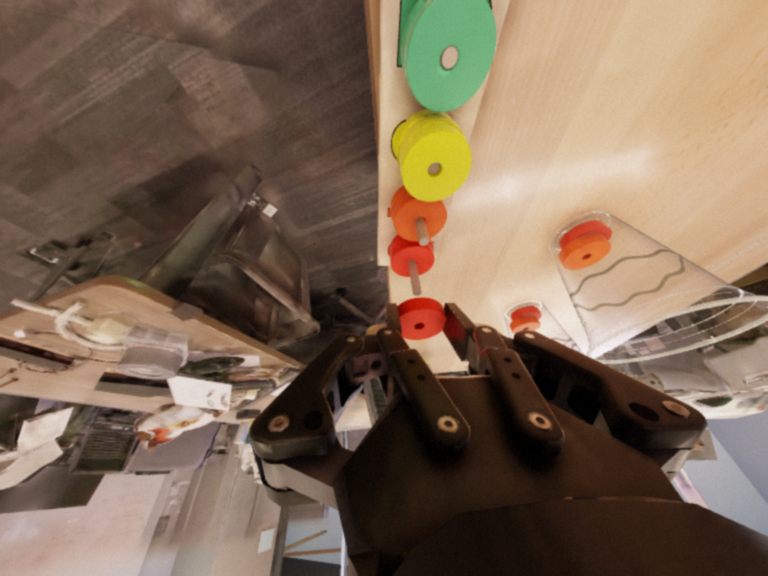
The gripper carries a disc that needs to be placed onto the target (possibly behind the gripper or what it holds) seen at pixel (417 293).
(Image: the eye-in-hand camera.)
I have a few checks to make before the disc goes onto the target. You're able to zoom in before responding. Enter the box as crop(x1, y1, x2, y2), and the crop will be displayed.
crop(370, 260, 470, 360)
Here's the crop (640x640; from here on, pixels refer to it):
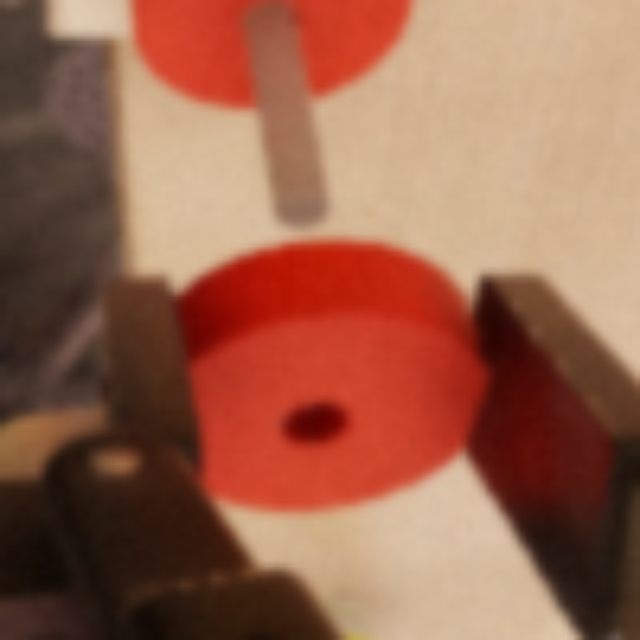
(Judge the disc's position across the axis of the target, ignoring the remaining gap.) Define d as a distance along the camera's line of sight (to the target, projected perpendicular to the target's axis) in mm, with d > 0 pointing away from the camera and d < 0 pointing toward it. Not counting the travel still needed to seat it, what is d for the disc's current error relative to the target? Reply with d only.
2.3
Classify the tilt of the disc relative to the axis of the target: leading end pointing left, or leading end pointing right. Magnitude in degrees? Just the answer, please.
left, 1 deg
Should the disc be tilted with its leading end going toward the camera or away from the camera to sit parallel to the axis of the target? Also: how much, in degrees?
toward, 7 deg
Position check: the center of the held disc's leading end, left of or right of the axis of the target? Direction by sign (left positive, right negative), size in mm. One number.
+2.3
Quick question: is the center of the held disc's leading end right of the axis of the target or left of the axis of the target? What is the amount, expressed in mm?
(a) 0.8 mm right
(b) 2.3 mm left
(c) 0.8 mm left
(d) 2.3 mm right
b
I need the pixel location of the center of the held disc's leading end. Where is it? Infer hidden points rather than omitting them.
[306, 346]
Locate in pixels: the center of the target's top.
[303, 214]
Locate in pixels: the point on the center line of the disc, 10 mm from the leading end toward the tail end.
[320, 420]
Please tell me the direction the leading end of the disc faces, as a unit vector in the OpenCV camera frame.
[-0.05, -0.72, 0.70]
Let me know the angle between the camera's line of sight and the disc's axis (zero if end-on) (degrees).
53 deg
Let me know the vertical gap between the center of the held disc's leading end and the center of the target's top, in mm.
16.4 mm
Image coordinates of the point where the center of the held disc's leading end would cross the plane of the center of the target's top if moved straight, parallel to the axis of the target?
[286, 228]
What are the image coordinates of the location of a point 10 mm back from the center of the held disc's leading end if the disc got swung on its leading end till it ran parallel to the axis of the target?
[320, 426]
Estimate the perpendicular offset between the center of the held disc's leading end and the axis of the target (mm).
3.2 mm
